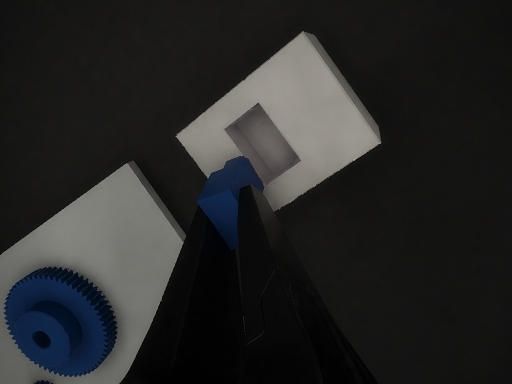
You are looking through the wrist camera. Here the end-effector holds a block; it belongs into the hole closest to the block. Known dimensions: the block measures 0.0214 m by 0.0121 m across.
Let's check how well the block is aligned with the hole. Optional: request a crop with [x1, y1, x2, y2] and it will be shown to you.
[150, 80, 350, 280]
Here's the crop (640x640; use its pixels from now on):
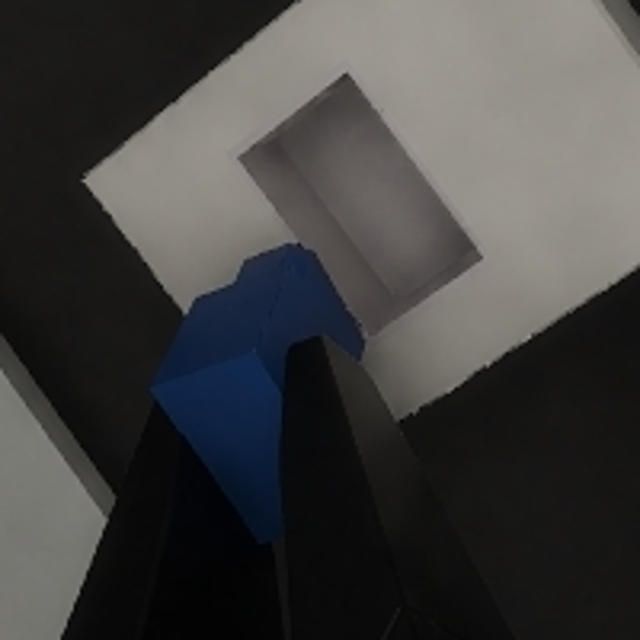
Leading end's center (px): (310, 307)
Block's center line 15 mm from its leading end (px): (281, 384)
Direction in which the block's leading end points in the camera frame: [0.18, -0.56, 0.81]
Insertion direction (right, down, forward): [0.23, -0.29, 0.93]
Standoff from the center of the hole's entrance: 4.1 mm
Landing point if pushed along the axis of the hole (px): (319, 298)
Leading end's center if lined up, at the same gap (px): (350, 214)

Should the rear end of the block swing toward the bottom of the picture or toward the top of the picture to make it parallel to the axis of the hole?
Up

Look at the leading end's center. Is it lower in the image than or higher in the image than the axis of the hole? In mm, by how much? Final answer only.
10.9 mm lower

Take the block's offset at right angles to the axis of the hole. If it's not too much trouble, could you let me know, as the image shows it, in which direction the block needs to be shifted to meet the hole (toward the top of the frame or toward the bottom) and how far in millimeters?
Toward the top of the frame, 10.9 mm

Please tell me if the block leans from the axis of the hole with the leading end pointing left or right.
Left

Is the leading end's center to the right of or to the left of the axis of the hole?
Left

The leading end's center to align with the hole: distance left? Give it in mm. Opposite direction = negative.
-4.7

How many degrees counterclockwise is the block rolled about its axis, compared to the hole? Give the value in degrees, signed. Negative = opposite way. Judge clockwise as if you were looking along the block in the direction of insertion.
-14

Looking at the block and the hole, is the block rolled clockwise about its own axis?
Yes
